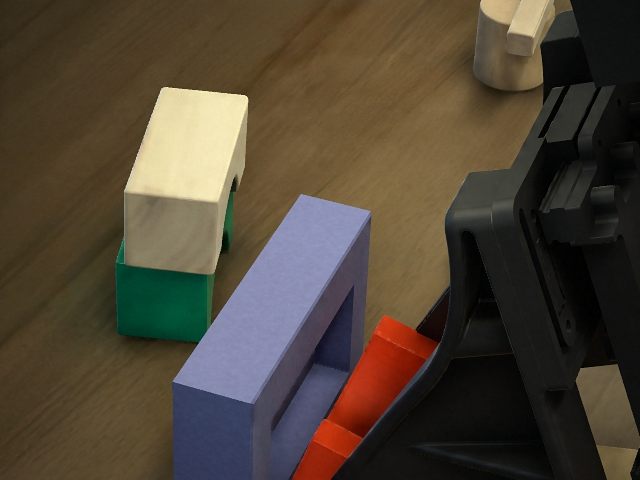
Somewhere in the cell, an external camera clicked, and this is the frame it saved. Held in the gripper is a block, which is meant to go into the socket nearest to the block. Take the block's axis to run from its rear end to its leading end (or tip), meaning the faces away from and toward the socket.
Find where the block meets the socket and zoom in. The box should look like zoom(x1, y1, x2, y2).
zoom(130, 180, 420, 470)
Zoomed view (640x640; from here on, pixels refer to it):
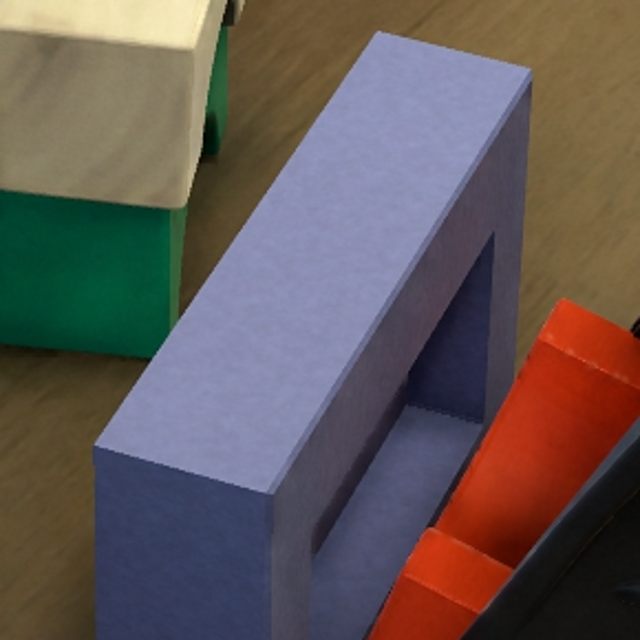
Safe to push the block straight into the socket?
Not yet. Swing the block's rear end 13° up in the image and 11° toward the camera, pivoting on its leading end. Then push it straight in.
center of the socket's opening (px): [402, 475]
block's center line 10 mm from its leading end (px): [515, 539]
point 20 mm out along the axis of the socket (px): [551, 516]
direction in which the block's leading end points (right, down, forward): [-0.88, -0.47, 0.09]
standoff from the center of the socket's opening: 0.006 m
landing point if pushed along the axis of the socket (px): [401, 489]
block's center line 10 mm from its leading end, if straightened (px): [520, 522]
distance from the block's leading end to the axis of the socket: 0.002 m
